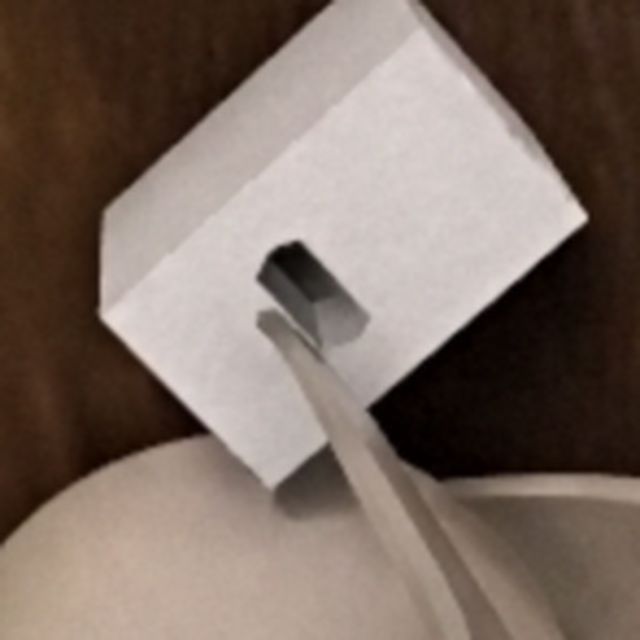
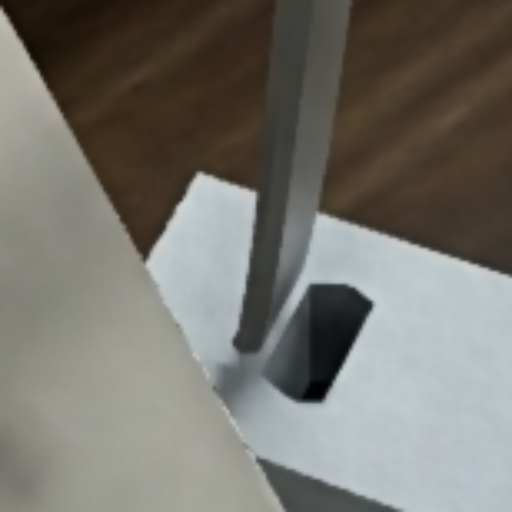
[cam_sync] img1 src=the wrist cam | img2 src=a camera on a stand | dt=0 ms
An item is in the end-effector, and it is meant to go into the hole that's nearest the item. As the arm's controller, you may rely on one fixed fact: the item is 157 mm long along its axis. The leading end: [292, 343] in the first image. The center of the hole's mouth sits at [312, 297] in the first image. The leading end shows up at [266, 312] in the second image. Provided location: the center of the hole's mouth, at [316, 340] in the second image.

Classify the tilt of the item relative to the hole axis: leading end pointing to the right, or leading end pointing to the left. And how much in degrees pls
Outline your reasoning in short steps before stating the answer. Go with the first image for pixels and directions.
Leading end at [292, 343]
50 mm back along its center line: [393, 516]
If it were straight, that would be at [334, 548]
The difference has a component of 64.3 px to the right
At about 12.64 px/mm, that's 64.3 / 12.64 = 5.1 mm
Its tail end leans asin(5.1 / 50) = 6° that way, so its leading end points to the left
=> left, 6°
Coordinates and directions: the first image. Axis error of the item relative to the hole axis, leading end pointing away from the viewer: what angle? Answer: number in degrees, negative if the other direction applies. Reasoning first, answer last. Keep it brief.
If it were straight, the item would be seen about 19° from end-on
It's seen about 18° from end-on
Its tail end leans 19 - 18 = 1° toward the viewer, so its leading end points away from the viewer
=> 1
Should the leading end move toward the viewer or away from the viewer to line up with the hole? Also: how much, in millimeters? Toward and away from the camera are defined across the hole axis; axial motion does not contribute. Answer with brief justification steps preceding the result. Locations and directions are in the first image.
The first image: leading end at [292, 343], hole at [312, 297]
The second image: leading end at [266, 312], hole at [316, 340]
Let g be the gap along the axis, d the offset away from the first image's camera, and s the offset to the right in the first image
s ≈ -3.0 mm
In the first image it looks 3.9 mm out along the axis: 0.31 g + 0.95 d + 0.02 s = 3.9
In the second image it looks 2.4 mm out along the axis: 0.56 g - 0.5 d - 0.66 s = 2.4
Solving: g = 3.5 mm, d = 3.0 mm
=> toward, 3.0 mm
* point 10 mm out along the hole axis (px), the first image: [320, 329]
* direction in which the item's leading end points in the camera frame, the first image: [-0.13, -0.33, 0.93]
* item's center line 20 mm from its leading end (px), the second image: [283, 181]
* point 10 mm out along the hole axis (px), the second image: [316, 272]
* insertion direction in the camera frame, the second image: [0.14, 0.57, 0.81]
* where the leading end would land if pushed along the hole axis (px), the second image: [266, 335]
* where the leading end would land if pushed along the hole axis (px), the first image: [290, 332]
